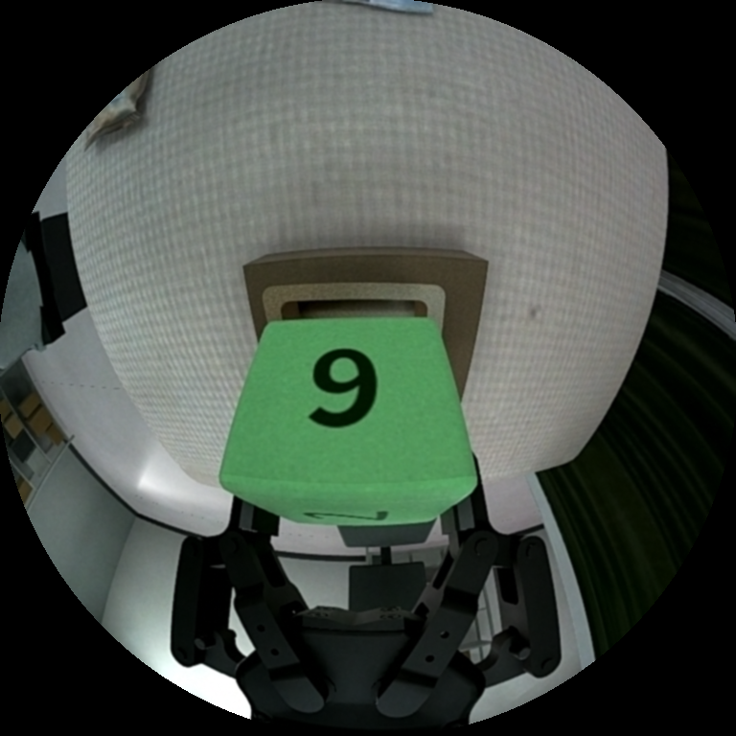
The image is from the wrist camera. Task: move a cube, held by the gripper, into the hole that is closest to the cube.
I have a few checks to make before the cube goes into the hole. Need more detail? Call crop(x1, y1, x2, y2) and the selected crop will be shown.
crop(110, 190, 550, 630)
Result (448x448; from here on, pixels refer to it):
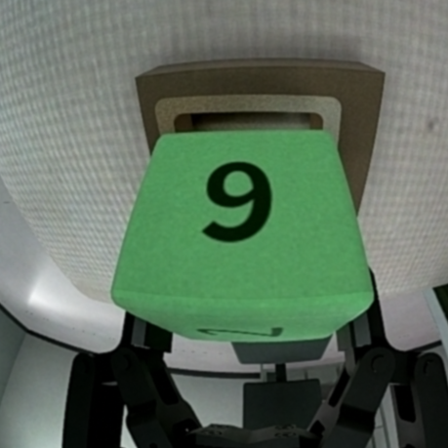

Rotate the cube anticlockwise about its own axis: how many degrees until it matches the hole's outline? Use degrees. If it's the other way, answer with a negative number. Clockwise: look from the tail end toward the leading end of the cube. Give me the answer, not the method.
-1

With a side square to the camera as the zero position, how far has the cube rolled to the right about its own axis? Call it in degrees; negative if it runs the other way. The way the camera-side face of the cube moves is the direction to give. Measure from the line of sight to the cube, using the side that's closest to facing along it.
-5

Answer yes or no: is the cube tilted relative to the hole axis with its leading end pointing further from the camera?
no

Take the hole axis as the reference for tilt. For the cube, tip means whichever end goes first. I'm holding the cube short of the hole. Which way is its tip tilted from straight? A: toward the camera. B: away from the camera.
A

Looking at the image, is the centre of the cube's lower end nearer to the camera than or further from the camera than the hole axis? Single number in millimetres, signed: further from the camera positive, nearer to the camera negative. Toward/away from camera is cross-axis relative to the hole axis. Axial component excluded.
-5.5

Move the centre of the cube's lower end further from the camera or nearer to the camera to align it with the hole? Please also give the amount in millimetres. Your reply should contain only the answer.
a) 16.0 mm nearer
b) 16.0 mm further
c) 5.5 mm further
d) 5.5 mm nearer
c
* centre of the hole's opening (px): (251, 175)
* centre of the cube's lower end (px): (250, 183)
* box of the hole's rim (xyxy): [172, 110, 326, 225]
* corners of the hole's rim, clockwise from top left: (172, 114), (326, 110), (313, 223), (194, 225)
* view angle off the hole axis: 32 degrees
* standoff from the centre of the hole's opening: 16.5 mm
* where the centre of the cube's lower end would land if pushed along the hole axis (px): (250, 166)
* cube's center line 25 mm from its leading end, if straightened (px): (249, 216)
